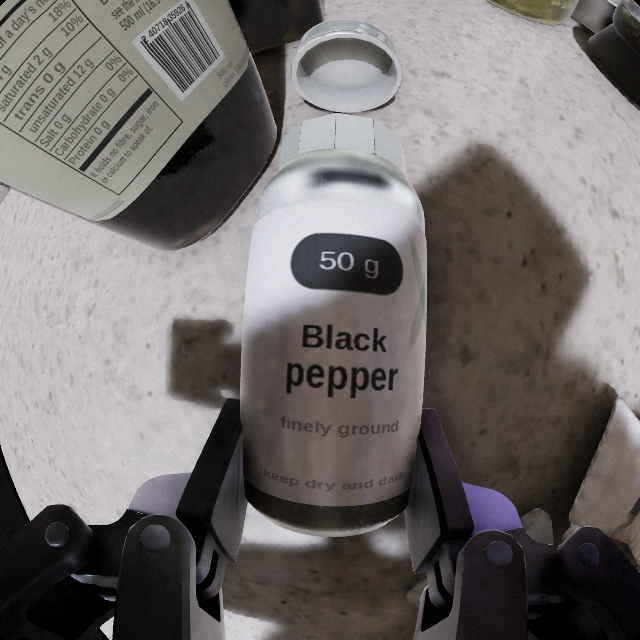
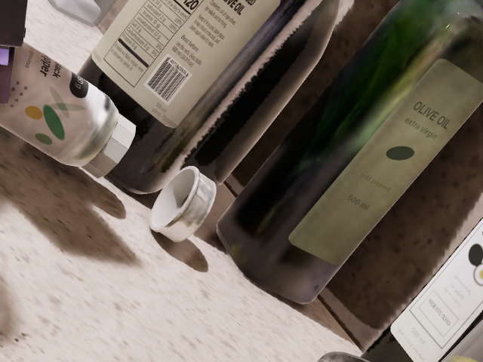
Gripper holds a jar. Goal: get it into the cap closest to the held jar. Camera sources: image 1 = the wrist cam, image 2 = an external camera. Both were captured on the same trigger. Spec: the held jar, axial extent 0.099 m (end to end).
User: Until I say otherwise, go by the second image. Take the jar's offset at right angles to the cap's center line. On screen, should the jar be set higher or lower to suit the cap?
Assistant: lower
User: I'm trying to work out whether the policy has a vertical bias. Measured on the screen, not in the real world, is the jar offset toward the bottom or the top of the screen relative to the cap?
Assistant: Top
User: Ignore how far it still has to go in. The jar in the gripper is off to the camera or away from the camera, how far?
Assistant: Away from the camera, 1.1 mm.
